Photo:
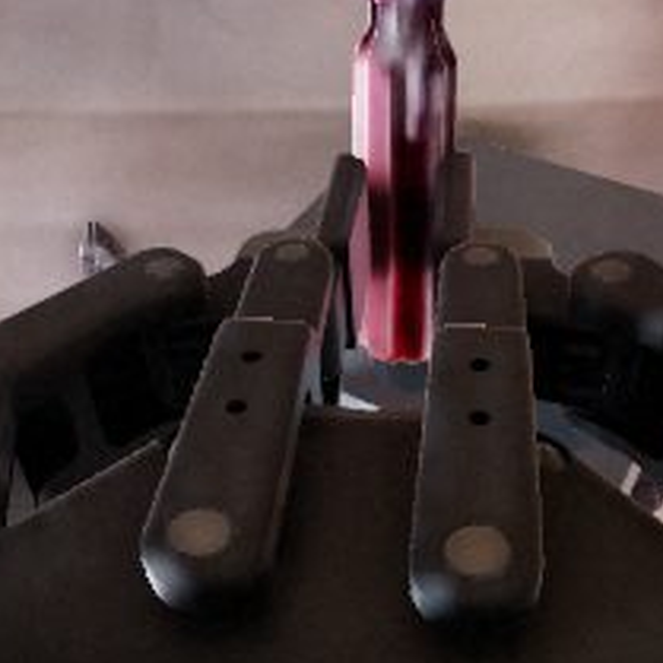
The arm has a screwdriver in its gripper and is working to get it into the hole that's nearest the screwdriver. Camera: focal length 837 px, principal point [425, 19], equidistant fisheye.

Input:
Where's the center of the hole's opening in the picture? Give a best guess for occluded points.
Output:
[418, 354]
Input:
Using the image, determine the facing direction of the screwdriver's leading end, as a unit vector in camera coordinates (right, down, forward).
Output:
[-0.01, 0.98, 0.18]
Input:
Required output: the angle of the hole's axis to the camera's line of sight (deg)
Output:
38
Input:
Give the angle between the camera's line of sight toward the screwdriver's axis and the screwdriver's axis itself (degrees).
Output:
57
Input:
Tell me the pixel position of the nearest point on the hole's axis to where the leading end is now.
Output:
[417, 315]
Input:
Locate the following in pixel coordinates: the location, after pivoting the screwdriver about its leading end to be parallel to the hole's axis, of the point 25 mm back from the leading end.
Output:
[398, 267]
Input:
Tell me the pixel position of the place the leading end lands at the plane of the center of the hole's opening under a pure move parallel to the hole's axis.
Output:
[405, 385]
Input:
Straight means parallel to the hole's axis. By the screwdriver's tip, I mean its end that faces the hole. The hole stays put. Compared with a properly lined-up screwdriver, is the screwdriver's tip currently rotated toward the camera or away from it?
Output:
The tip is rotated 19° toward the camera.
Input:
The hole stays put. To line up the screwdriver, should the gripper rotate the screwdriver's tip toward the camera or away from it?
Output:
Rotate the tip 19° away from the camera.
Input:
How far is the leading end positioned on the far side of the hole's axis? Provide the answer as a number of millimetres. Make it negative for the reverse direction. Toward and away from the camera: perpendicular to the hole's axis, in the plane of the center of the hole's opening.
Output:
-9
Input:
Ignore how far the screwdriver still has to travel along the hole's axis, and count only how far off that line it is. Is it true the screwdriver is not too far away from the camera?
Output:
Yes
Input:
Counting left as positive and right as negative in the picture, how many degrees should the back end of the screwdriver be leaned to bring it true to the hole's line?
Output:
3°
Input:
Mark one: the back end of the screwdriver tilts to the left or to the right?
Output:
right
